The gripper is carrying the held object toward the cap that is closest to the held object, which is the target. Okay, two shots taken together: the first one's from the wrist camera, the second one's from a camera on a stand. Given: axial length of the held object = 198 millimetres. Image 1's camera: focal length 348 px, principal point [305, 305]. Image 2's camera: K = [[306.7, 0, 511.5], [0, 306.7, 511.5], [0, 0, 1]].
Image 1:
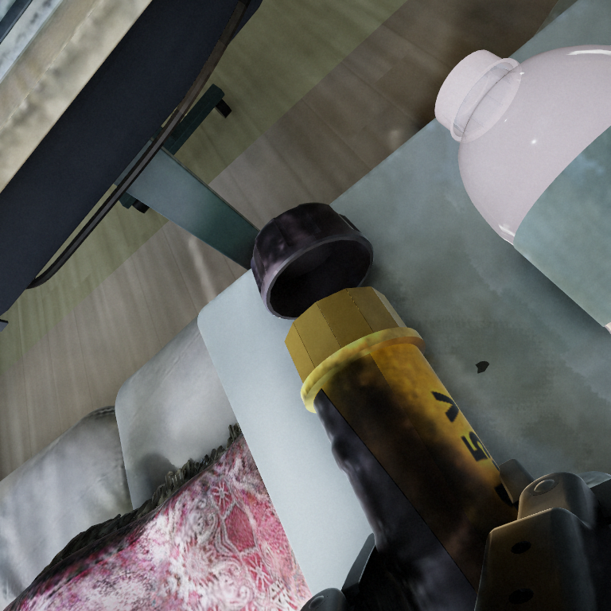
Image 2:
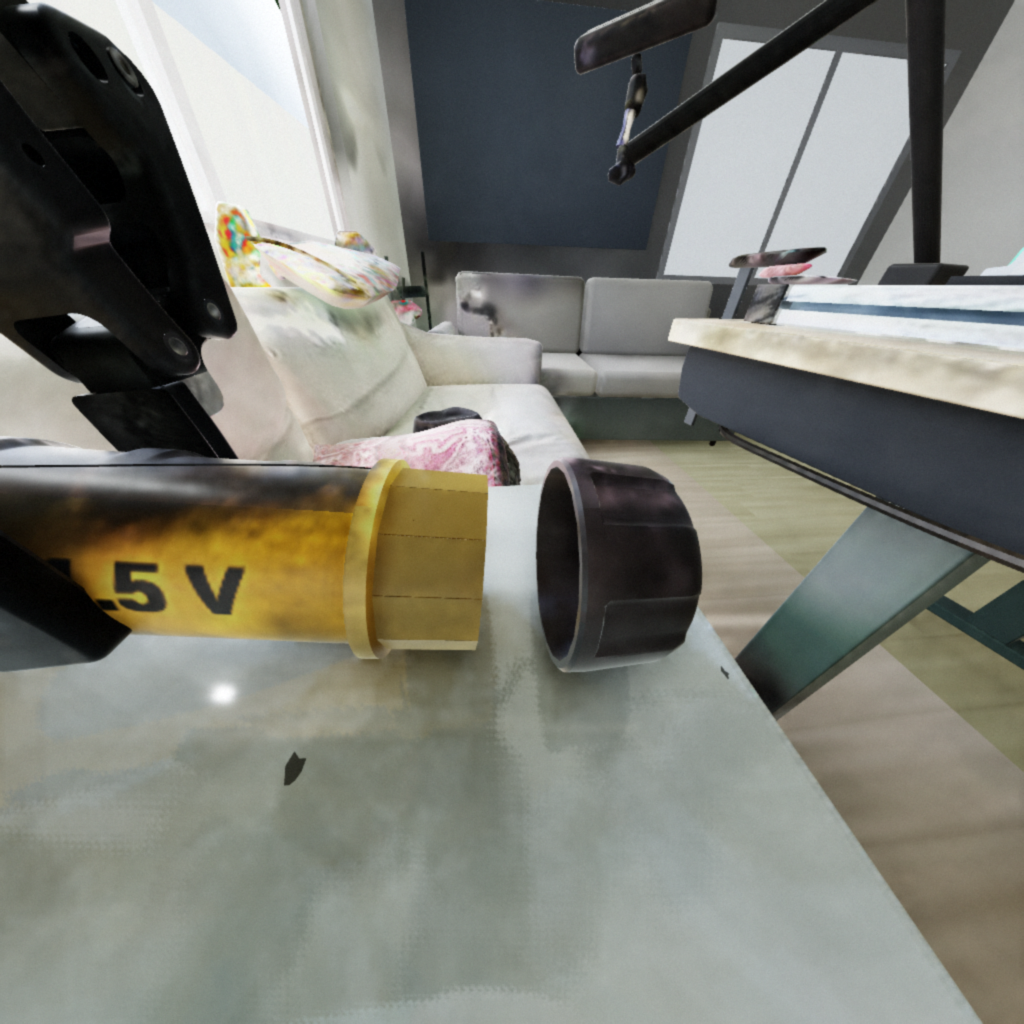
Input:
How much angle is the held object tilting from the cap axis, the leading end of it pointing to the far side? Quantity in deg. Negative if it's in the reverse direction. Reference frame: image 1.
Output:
+4
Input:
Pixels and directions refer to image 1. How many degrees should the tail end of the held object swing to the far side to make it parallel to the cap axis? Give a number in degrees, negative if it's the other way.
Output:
+4
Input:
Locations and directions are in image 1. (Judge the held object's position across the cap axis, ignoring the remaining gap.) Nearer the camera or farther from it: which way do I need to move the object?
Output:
Nearer the camera.
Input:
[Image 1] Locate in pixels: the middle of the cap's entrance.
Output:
[321, 282]
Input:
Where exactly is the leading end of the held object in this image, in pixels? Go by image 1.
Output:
[336, 325]
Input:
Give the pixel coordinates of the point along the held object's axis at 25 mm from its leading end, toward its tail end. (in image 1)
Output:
[365, 376]
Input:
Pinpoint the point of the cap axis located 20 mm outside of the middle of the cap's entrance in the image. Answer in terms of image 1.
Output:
[343, 318]
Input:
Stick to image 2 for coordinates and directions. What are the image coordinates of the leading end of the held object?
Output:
[480, 558]
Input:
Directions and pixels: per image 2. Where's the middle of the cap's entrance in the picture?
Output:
[551, 559]
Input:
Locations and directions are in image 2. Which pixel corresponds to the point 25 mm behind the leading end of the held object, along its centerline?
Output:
[386, 554]
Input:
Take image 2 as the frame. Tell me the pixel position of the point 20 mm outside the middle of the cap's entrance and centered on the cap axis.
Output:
[473, 559]
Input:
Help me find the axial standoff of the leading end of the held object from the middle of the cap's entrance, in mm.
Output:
18.3 mm
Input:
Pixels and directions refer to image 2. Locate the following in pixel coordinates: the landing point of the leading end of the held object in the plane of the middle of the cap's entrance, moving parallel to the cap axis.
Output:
[546, 558]
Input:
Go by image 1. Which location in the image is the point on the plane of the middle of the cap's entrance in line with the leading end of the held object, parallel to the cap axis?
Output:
[317, 292]
